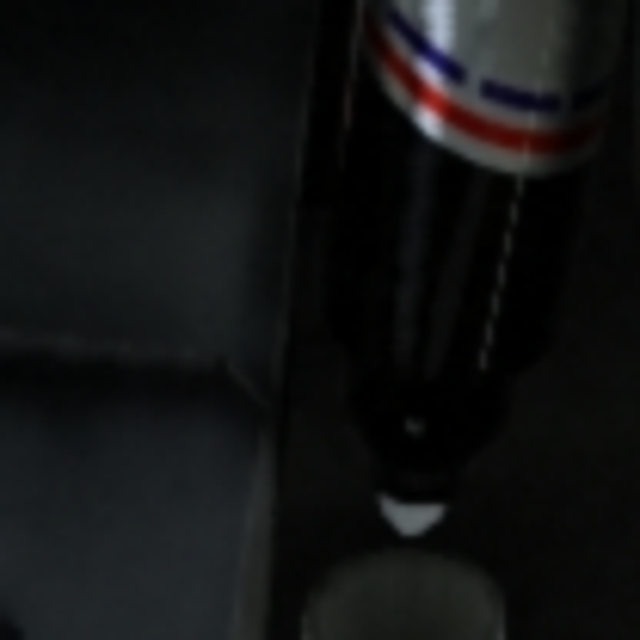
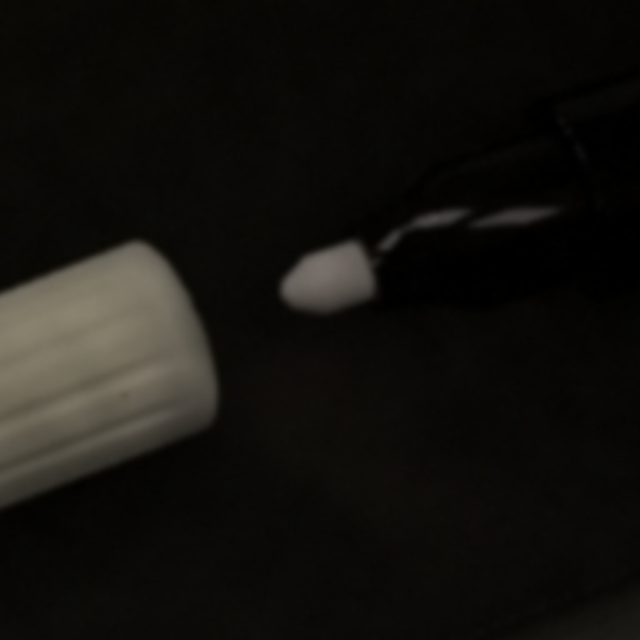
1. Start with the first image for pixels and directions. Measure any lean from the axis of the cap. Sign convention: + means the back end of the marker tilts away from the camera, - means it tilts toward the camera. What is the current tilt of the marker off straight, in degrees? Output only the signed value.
-4
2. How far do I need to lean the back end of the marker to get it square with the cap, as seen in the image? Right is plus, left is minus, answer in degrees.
-6°
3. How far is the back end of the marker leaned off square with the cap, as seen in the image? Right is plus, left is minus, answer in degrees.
6°
